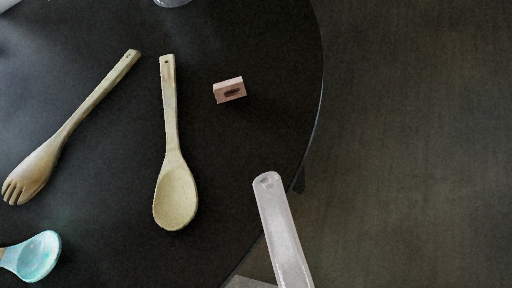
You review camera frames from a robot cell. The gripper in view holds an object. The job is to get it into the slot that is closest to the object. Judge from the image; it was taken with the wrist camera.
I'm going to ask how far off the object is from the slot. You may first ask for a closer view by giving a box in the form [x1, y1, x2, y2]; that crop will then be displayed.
[120, 50, 350, 280]
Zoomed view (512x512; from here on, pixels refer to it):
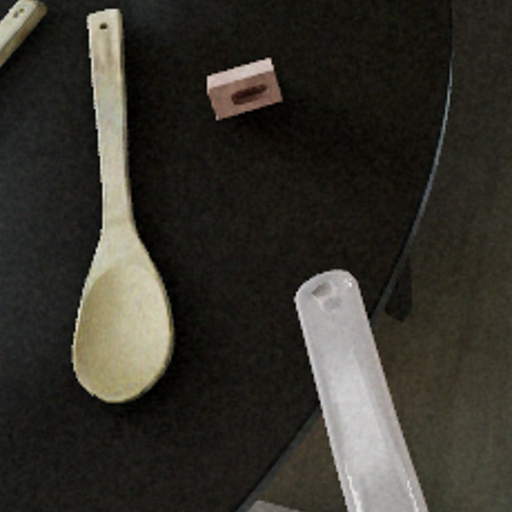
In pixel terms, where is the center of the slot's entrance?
(250, 95)
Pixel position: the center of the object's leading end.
(322, 278)
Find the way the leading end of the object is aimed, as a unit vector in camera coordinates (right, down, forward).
[-0.12, -0.43, 0.90]
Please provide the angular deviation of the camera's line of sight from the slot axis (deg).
16 degrees
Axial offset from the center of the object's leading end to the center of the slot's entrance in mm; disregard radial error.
Can't tell exactly at this size: roughly 199 to 249 mm. A closer look would help.
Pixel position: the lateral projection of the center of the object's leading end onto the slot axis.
(285, 289)
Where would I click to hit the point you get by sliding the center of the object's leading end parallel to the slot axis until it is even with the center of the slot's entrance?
(270, 89)
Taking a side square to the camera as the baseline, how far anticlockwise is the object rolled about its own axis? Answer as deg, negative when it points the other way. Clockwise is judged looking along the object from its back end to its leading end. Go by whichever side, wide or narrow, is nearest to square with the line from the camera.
8
